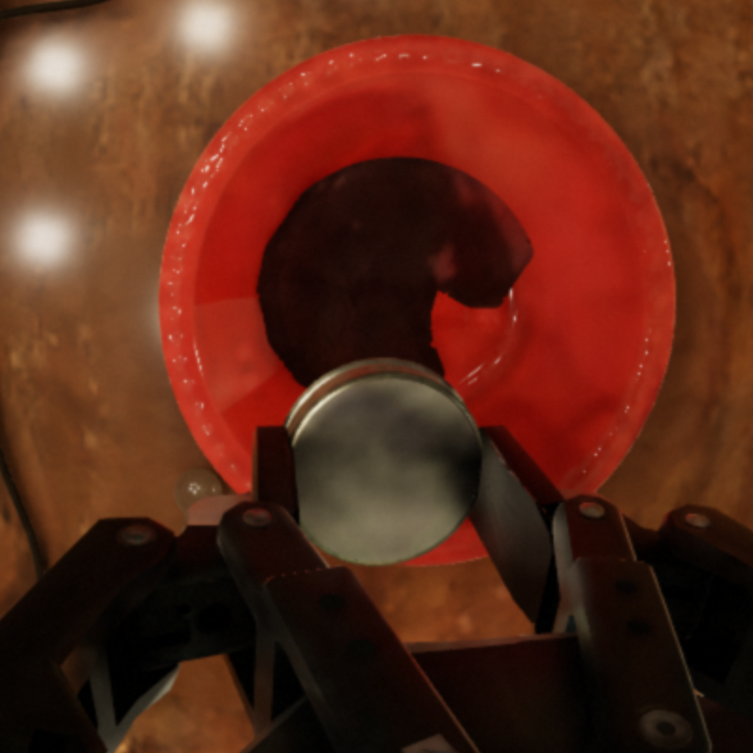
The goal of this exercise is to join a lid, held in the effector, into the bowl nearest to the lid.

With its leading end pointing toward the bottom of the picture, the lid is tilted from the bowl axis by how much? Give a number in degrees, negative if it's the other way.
-2
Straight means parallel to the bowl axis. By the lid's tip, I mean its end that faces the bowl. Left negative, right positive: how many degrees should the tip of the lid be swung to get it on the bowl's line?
9°
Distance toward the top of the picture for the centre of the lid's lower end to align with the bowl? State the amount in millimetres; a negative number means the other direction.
28.3
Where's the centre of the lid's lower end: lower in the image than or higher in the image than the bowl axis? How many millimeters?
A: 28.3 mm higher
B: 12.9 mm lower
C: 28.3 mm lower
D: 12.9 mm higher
C
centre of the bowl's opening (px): (428, 310)
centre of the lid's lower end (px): (377, 457)
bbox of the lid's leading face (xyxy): [275, 357, 475, 550]
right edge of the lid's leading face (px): (476, 454)
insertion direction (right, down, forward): [0.12, -0.18, 0.98]
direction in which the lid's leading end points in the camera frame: [-0.03, -0.21, 0.98]
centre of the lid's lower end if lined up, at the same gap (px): (443, 331)
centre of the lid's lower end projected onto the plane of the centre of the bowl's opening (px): (374, 413)
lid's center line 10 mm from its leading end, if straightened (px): (378, 471)
